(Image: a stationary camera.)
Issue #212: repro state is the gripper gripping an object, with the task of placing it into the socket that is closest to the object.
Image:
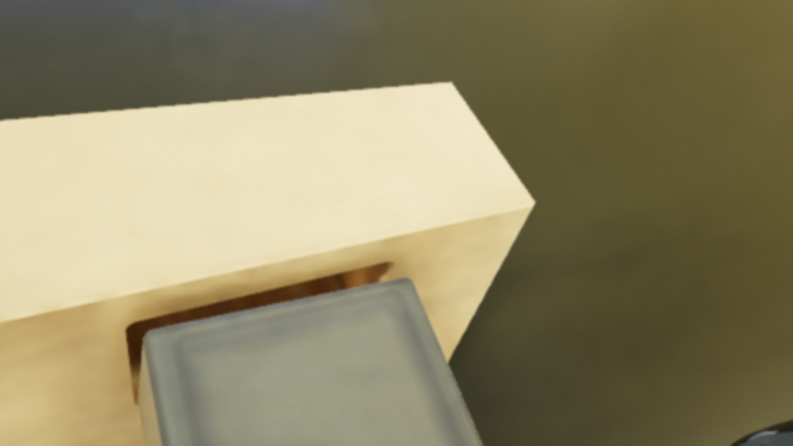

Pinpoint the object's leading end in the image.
[277, 333]
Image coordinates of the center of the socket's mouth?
[267, 332]
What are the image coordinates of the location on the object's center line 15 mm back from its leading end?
[299, 404]
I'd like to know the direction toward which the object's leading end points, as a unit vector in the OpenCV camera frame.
[-0.40, -0.79, 0.47]
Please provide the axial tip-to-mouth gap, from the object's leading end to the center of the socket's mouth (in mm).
4.6
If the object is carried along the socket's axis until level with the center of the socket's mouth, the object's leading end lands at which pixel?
[271, 314]
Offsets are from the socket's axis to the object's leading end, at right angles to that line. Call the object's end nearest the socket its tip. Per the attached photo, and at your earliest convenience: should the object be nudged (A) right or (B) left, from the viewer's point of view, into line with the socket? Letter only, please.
B
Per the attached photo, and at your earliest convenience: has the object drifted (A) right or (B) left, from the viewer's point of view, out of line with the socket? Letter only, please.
A
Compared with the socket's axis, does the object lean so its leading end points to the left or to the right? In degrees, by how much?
3 degrees right
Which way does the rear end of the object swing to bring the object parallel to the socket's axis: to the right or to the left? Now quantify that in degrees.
3 degrees right
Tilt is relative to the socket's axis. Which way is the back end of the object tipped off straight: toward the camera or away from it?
The back end is tipped away from the camera.
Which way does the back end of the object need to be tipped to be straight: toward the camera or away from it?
The back end needs to be tipped toward the camera.
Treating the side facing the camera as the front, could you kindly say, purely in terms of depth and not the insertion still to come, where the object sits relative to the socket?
In front of it
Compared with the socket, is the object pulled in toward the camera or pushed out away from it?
Pulled in
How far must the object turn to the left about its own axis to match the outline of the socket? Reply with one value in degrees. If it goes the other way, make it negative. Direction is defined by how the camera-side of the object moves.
+3
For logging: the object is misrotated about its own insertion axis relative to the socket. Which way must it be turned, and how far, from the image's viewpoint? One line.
counterclockwise 3 degrees
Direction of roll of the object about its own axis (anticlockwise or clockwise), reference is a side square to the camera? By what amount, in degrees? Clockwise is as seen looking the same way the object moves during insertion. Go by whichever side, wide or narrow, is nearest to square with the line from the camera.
17 degrees clockwise
